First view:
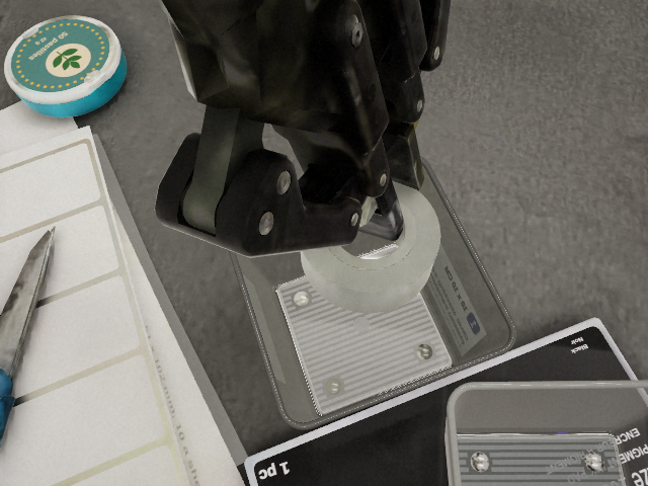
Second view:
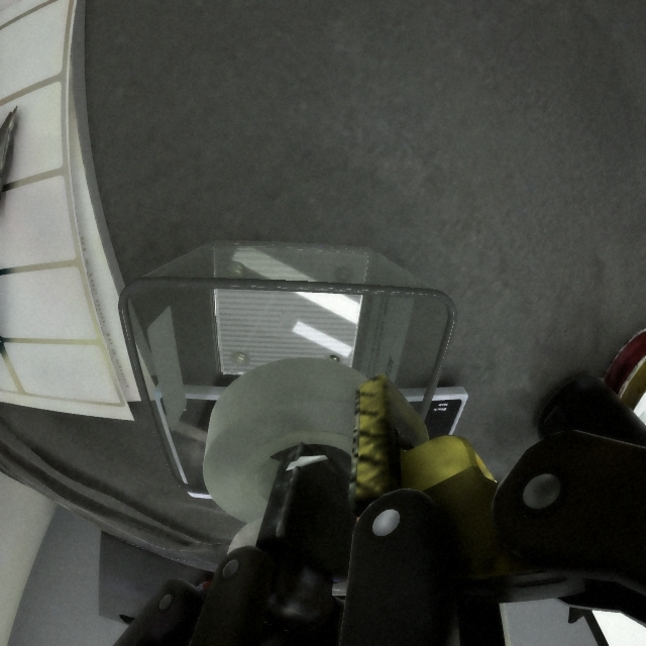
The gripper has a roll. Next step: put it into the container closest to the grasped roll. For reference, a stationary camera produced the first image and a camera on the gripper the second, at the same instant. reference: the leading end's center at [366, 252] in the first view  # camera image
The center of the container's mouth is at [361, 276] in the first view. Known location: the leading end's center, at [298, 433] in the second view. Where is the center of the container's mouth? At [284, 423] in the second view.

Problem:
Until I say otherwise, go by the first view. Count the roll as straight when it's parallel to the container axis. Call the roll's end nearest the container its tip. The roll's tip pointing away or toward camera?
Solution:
toward

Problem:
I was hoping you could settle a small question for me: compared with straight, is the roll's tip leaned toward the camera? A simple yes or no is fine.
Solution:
Yes

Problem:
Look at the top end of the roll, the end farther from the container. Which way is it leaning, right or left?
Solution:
Right

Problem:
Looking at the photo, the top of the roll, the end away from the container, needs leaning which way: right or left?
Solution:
left

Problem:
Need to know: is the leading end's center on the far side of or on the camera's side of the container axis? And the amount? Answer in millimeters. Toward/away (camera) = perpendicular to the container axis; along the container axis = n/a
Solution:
6.9 mm to the far side

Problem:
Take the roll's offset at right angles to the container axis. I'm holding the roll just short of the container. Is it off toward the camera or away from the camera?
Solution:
It's off away from the camera.

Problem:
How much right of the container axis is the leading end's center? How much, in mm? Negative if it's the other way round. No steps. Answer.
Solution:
1.9

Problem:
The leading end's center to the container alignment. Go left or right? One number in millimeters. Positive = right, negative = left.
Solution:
-1.9
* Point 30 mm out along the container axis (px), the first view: [361, 247]
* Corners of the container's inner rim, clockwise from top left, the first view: [223, 219], [419, 152], [519, 341], [290, 429]
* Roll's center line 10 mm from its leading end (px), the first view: [368, 240]
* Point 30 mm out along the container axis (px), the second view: [283, 500]
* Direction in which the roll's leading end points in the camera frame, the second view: [-0.17, -0.40, 0.90]
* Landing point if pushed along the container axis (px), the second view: [298, 412]
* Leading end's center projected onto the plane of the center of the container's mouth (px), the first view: [366, 261]

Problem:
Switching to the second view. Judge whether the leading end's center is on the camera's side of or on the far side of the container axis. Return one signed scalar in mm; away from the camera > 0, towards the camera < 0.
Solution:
-5.5

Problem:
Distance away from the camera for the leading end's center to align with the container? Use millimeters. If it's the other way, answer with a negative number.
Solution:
5.5

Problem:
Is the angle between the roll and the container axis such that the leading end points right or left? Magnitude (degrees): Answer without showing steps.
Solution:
5 degrees left

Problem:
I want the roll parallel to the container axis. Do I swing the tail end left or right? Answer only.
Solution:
Left
